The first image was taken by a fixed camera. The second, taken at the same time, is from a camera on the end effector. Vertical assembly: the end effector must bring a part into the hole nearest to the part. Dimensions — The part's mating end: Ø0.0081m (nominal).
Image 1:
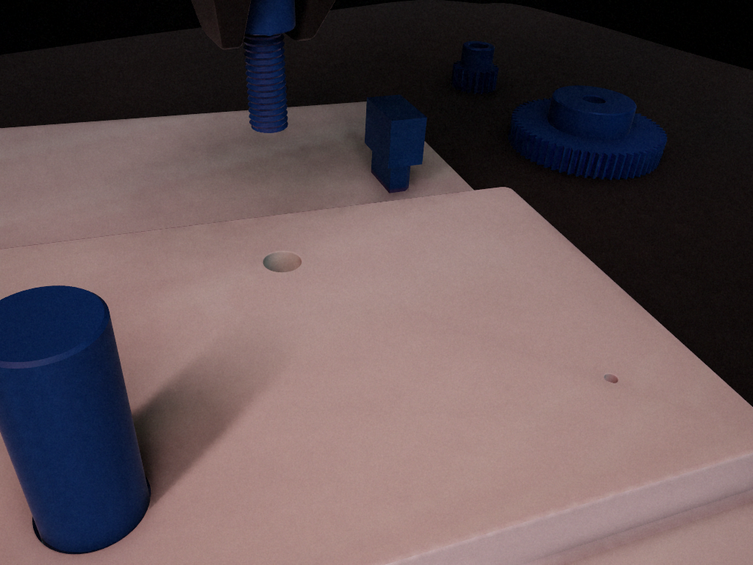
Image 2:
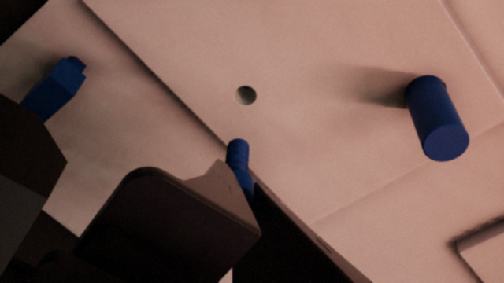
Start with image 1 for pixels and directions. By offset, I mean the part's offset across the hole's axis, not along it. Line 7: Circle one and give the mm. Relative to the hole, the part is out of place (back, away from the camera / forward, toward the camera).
Back, away from the camera, 1.6 mm
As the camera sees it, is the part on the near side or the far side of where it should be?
the far side
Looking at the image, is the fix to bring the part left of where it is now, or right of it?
The fix is to bring it right.
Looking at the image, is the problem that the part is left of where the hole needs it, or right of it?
It's left of it.
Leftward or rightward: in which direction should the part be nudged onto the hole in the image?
Rightward
